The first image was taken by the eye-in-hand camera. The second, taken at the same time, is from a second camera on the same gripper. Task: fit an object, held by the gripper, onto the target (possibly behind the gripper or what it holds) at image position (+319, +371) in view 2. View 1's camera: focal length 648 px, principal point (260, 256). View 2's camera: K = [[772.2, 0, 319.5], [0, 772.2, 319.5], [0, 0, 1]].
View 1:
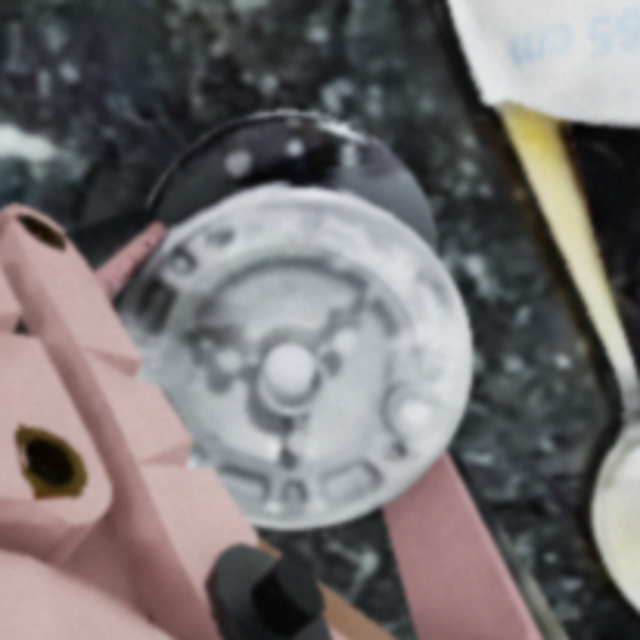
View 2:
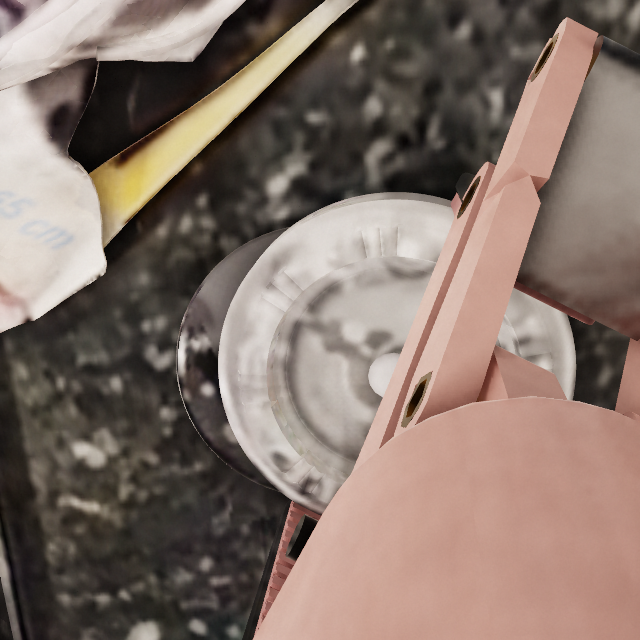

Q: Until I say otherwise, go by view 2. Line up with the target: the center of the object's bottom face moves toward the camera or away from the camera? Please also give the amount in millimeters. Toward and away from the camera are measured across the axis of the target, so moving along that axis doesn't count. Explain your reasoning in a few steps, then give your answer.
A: View 2: leading end at (393, 359), target at (319, 371)
View 1: leading end at (288, 349), target at (286, 268)
Let g be the gap along the axis, d the offset away from view 2's camera, and s the offset to the right in view 2
s ≈ 17.7 mm
In view 2 it looks -4.3 mm out along the axis: 0.34 g + 0.93 d - 0.13 s = -4.3
In view 1 it looks 18.6 mm out along the axis: 0.31 g - 0.22 d + 0.93 s = 18.6
Solving: g = 4.3 mm, d = -3.7 mm
So: 3.7 mm away
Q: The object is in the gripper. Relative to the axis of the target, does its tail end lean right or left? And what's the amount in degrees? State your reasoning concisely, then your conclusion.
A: Leading end at (393, 359)
10 mm back along its center line: (393, 374)
If it were straight, that would be at (396, 374)
The difference has a component of 3.0 px left
At about 4.56 px/mm, that's 3.0 / 4.56 = 0.7 mm
Its tail end leans asin(0.7 / 10) = 4° that way, so its leading end points right
So: 4° left
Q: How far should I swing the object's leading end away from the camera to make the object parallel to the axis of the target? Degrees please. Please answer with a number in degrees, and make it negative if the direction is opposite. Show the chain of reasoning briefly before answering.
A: Leading end at (393, 359)
10 mm back along its center line: (393, 374)
If it were straight, that would be at (396, 374)
The difference has a component of 0.8 px away from the camera
At about 4.28 px/mm, that's 0.8 / 4.28 = 0.2 mm
Its tail end leans asin(0.2 / 10) = 1° that way, so its leading end points toward the camera
So: 1
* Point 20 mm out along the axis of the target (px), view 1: (288, 299)
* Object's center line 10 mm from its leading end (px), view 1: (289, 366)
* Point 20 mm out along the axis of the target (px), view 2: (316, 403)
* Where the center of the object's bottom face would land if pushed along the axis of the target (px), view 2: (392, 353)
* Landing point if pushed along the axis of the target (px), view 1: (288, 341)
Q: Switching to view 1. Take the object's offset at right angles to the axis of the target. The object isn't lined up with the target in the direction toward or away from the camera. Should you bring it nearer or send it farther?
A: Nearer
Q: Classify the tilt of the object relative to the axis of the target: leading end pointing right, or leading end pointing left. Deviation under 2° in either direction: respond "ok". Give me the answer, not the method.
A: ok
